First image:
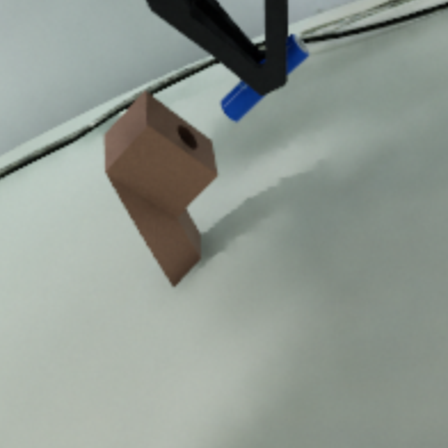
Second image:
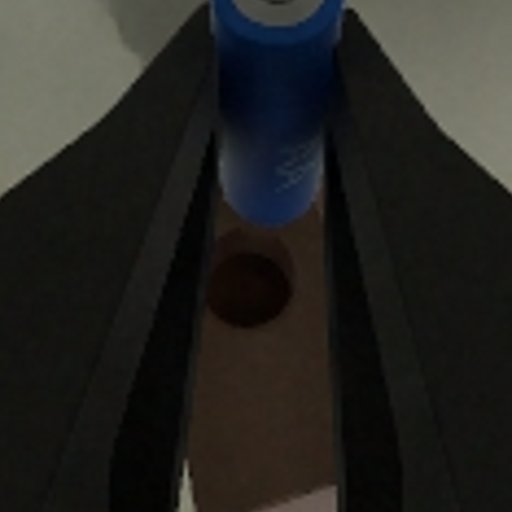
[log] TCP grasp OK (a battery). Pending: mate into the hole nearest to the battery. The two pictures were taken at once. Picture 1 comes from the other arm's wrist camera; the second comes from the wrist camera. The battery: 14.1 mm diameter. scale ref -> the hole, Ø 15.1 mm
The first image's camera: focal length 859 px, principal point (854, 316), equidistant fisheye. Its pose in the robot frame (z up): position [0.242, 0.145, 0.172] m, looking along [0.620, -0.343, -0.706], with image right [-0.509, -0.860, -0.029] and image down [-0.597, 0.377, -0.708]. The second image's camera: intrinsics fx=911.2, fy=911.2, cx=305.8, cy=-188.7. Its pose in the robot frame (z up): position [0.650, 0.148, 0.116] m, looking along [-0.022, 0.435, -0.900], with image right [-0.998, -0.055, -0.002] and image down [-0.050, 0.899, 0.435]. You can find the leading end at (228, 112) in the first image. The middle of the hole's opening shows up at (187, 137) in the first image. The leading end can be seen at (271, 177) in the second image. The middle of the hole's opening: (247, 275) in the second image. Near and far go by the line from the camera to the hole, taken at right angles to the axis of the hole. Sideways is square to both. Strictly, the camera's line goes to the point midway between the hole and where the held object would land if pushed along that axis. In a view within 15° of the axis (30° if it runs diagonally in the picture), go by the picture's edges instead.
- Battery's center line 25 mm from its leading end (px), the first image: (264, 77)
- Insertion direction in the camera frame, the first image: [-0.80, 0.59, -0.09]
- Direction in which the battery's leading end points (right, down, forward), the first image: [-0.79, 0.60, -0.09]
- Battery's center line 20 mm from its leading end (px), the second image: (273, 113)
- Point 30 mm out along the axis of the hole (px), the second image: (248, 200)
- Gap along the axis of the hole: 25.6 mm
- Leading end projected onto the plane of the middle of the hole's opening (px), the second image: (267, 243)
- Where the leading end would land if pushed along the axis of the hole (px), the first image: (193, 146)
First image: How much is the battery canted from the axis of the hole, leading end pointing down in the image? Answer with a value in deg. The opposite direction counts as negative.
0.5
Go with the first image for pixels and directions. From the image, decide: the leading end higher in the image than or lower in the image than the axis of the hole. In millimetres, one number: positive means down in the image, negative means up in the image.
5.6
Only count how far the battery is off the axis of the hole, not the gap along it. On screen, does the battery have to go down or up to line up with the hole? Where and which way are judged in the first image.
Up
